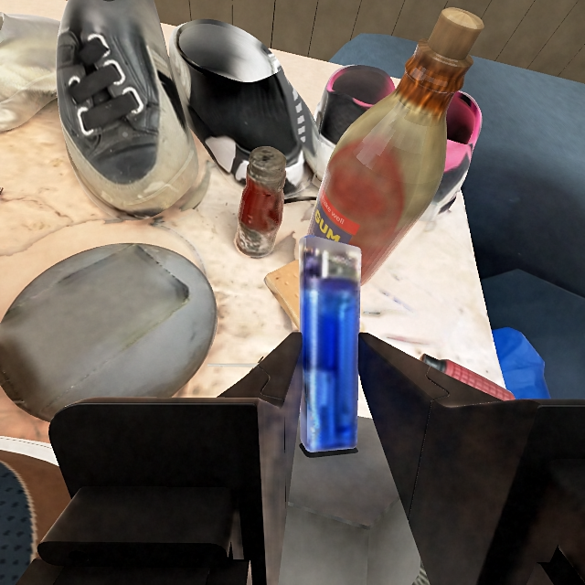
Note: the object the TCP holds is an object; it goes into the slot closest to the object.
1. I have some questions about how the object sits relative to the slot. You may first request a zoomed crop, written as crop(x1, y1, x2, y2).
crop(170, 220, 450, 500)
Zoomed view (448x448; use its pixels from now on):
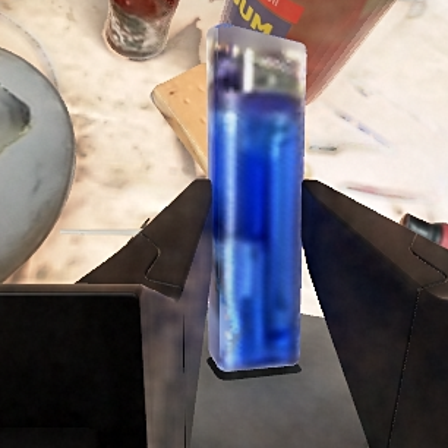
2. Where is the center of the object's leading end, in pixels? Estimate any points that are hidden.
(253, 361)
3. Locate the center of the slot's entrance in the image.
(253, 364)
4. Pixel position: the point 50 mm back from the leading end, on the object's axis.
(255, 161)
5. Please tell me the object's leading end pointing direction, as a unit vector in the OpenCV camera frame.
[0.00, 1.00, 0.07]
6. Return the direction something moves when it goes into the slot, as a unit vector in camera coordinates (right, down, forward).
[-0.03, 1.00, 0.08]
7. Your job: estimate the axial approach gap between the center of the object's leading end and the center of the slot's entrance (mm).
1.2 mm
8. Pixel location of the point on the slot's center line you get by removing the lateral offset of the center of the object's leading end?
(253, 359)
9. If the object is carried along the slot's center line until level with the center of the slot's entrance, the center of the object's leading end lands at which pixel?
(253, 365)
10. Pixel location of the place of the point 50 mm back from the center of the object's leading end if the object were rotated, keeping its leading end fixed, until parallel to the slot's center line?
(260, 162)
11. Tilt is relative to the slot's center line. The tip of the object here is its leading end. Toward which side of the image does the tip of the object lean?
Right
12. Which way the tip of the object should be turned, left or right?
It should be turned to the left.
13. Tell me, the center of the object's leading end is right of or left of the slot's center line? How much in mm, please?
0.0 mm
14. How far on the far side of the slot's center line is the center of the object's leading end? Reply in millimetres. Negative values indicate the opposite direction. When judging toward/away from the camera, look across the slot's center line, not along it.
-0.5
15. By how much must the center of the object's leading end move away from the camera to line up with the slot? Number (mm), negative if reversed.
0.5
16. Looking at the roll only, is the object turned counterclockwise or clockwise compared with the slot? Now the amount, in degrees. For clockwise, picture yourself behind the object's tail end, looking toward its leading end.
Clockwise, 2°
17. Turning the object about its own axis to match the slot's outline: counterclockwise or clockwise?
Counterclockwise
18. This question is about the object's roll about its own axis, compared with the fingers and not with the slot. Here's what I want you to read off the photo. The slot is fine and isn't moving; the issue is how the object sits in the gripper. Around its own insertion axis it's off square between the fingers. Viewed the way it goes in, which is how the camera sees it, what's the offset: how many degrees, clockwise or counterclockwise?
9 degrees counterclockwise
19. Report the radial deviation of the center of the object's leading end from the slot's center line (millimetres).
0.5 mm
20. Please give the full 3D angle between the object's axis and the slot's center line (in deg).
2°
